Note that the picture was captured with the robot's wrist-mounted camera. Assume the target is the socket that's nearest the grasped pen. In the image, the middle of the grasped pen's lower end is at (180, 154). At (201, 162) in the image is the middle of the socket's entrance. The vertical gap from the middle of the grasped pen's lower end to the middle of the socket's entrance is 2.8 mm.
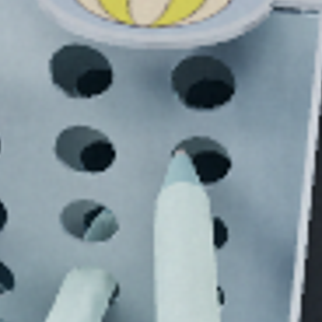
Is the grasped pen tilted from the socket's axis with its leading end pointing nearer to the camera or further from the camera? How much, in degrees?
2 degrees nearer

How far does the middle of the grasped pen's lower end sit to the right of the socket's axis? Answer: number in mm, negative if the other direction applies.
-4.1

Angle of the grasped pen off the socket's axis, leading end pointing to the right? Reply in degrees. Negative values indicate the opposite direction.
-8

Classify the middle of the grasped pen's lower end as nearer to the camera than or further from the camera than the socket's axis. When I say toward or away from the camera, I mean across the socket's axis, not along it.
Nearer
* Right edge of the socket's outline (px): (231, 167)
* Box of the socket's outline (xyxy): [170, 136, 232, 187]
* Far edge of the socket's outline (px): (196, 187)
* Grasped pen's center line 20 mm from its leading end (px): (183, 226)
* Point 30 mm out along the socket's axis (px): (184, 265)
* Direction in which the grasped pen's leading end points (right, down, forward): [-0.07, -0.76, 0.65]
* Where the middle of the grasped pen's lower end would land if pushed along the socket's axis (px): (182, 145)
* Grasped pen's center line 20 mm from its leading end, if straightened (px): (168, 221)
